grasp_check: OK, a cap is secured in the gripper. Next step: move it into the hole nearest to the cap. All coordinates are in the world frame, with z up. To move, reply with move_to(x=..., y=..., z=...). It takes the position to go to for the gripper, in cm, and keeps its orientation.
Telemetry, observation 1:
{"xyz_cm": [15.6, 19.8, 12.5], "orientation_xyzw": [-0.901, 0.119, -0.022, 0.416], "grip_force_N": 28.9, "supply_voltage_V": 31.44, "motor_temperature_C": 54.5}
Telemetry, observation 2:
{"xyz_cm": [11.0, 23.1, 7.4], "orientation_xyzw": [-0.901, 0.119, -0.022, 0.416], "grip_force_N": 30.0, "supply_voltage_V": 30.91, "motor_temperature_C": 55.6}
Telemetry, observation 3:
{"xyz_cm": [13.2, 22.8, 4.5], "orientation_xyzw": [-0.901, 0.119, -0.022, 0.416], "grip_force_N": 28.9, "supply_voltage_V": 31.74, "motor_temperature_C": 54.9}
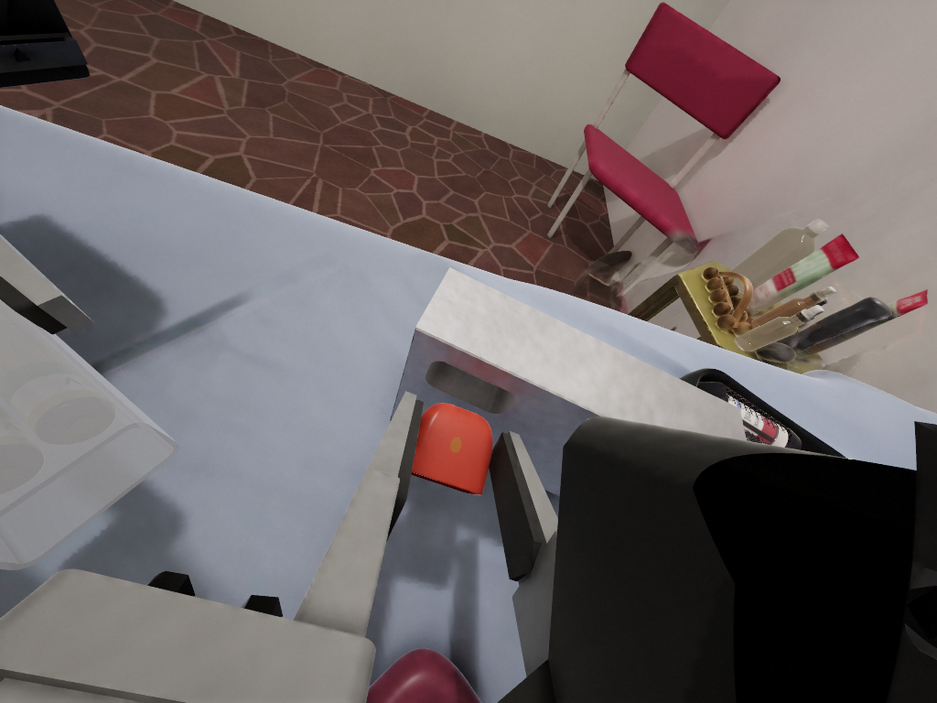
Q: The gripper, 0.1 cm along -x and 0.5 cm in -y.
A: move_to(x=13.1, y=22.3, z=4.5)
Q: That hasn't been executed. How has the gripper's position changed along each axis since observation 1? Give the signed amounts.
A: [-2.4, 3.0, -8.0]
